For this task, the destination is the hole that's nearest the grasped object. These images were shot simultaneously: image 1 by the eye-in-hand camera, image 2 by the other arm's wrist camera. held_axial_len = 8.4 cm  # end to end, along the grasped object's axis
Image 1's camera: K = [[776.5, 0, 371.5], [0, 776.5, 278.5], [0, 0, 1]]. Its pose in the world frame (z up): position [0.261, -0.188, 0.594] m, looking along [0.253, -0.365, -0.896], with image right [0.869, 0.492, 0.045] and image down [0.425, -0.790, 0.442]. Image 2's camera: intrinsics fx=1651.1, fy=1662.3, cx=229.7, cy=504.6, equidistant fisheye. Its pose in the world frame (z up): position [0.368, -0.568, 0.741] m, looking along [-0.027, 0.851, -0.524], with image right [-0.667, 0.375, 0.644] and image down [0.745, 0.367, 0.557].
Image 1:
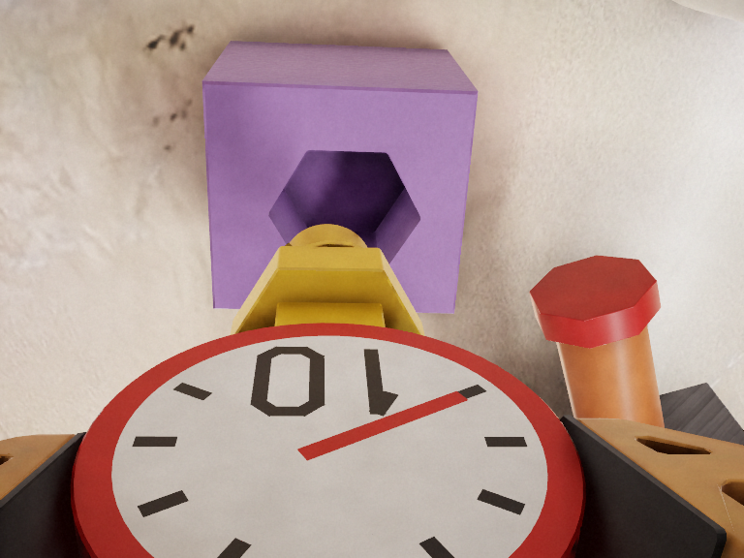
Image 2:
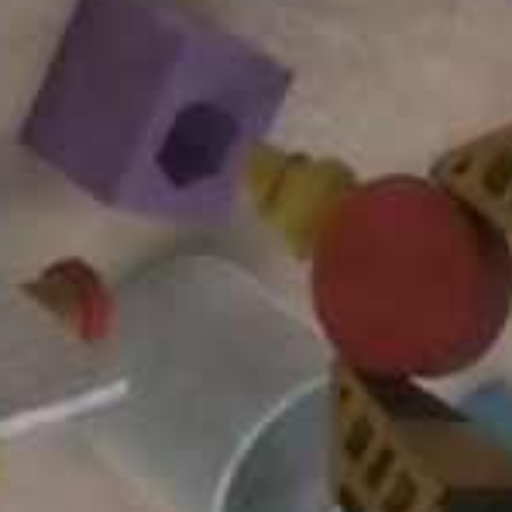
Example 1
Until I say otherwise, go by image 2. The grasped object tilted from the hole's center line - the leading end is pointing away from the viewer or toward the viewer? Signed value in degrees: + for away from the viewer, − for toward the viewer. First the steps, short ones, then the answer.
If it were straight, the grasped object would be seen about 52° from end-on
It's seen about 52° from end-on
Its back end leans 52 - 52 = 0°
So: 0
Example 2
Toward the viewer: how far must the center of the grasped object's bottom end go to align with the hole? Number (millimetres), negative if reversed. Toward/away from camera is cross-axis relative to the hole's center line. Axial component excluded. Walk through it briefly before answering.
Image 2: leading end at [252, 163], hole at [199, 142]
Image 1: leading end at [327, 260], hole at [345, 216]
Let g be the gap along the axis, d the offset away from image 2's camera, and s the offset downward in image 2
s ≈ -3.2 mm
In image 2 it looks 14.6 mm out along the axis: 0.76 g + 0.64 d = 14.6
In image 1 it looks 7.4 mm out along the axis: 0.37 g - 0.89 d + 0.27 s = 7.4
Solving: g = 20.0 mm, d = -1.0 mm
So: -1.0
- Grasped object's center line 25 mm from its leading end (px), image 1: [328, 333]
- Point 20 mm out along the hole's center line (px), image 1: [346, 259]
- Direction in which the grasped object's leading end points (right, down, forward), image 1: [-0.06, -0.44, 0.90]
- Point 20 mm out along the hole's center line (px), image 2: [247, 174]
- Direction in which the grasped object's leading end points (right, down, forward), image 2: [-0.64, -0.57, 0.51]
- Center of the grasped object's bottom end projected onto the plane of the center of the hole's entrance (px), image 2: [203, 130]
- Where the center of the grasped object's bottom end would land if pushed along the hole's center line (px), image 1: [327, 217]
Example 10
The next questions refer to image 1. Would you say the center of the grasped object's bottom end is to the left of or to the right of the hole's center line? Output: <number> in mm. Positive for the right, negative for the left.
-3.3
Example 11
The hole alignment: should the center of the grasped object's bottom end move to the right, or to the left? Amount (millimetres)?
3.3 mm right
